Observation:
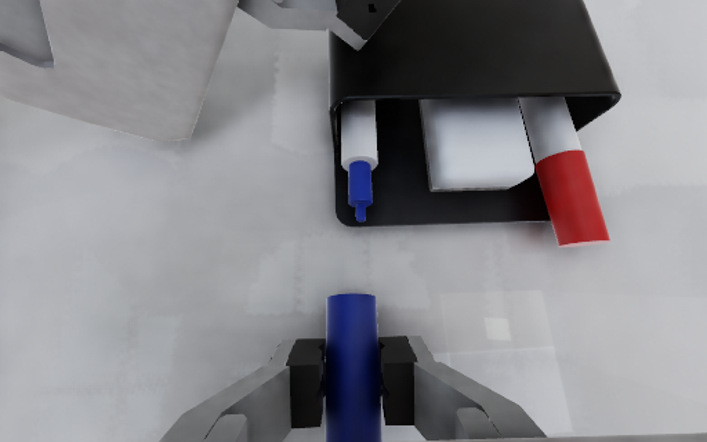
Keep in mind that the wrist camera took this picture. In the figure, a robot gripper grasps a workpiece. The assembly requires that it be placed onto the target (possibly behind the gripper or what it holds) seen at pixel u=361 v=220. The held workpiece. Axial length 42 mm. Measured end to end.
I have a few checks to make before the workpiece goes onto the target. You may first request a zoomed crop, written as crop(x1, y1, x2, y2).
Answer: crop(250, 190, 500, 440)
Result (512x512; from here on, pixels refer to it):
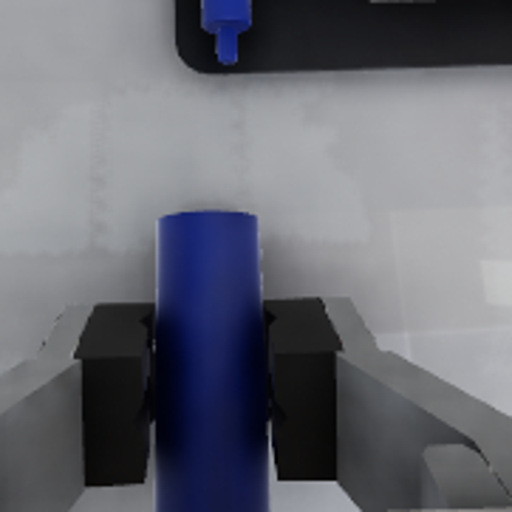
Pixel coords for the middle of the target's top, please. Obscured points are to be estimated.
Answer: (227, 62)
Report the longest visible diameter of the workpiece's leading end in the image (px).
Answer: 103 px
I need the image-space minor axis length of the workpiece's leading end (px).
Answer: 19 px
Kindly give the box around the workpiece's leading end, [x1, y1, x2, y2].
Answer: [156, 210, 259, 229]
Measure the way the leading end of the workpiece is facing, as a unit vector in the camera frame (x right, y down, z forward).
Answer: [-0.02, -0.88, 0.47]
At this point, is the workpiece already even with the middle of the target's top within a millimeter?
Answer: No
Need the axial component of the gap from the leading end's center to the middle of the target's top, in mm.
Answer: 32.8 mm
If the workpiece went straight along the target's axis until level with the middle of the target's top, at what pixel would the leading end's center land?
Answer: (203, 50)
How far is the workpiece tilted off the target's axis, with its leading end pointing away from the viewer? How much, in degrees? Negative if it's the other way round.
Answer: 13
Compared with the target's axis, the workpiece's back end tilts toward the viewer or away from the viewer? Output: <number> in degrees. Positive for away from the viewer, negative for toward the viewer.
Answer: -13
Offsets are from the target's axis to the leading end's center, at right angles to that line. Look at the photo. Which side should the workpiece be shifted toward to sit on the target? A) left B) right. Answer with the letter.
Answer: B
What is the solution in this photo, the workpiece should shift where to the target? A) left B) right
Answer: B
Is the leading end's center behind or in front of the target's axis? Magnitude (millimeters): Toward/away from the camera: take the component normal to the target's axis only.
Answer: Can't tell exactly from this view: somewhere between 11.0 mm in front and 0.0 mm. I'd look again from closer, or from another side.
